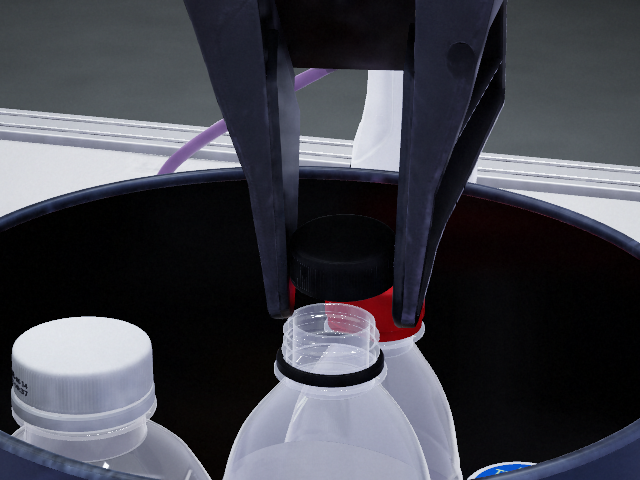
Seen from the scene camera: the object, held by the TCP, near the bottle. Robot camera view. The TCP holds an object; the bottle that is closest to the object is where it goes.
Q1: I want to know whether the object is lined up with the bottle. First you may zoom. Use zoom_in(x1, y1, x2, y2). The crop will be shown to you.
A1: zoom_in(260, 210, 430, 380)
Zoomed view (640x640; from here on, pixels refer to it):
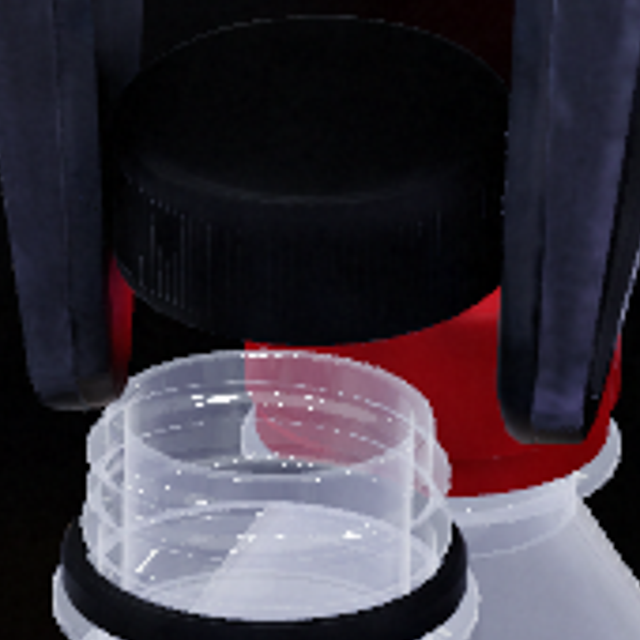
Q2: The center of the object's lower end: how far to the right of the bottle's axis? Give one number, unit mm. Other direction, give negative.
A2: +3.3
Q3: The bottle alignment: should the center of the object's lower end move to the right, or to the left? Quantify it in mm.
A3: left, 3.3 mm
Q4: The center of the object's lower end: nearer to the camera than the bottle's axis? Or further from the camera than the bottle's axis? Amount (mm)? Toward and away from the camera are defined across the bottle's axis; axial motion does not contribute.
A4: nearer, 3.1 mm
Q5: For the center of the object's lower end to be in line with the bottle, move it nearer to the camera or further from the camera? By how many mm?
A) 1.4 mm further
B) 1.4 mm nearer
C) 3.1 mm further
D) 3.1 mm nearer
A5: C
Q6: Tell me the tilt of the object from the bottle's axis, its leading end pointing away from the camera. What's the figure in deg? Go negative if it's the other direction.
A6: +7.8
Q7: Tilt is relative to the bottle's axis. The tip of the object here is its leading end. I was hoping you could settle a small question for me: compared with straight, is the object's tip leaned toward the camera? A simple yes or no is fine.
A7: No
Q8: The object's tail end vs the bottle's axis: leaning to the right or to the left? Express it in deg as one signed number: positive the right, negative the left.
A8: -2.2
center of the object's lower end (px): [316, 242]
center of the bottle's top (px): [268, 412]
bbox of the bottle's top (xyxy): [104, 346, 433, 481]
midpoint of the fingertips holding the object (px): [301, 373]
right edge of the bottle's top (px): [435, 415]
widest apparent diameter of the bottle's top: 330 px
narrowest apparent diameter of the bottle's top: 135 px
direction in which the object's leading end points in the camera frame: [0.03, 0.87, 0.49]
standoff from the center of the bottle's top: 15.2 mm
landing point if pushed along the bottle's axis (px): [312, 430]
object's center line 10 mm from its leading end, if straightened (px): [319, 115]
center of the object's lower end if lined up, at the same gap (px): [272, 225]
